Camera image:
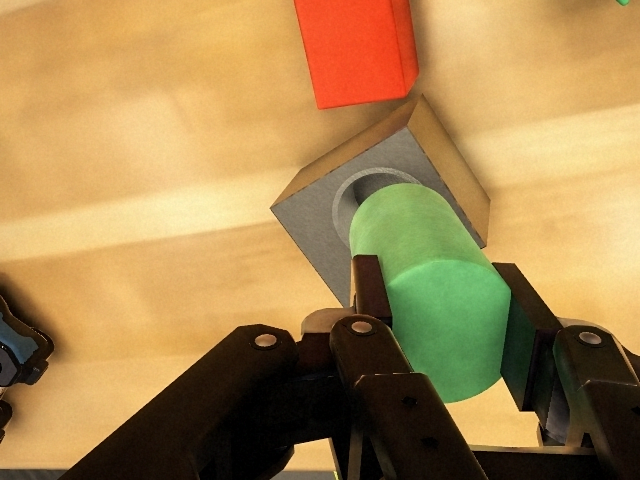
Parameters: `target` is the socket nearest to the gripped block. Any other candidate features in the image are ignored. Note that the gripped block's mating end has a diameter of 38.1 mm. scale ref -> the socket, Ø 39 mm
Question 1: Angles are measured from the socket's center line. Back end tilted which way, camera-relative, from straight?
Toward the camera.
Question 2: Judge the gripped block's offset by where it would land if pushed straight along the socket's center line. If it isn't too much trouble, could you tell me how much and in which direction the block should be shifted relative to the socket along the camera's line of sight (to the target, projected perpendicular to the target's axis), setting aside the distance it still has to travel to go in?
13.3 mm away from the camera
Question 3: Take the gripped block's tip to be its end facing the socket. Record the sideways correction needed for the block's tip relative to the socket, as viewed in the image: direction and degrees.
Right, 12°
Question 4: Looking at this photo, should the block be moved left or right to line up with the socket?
It should be moved left.
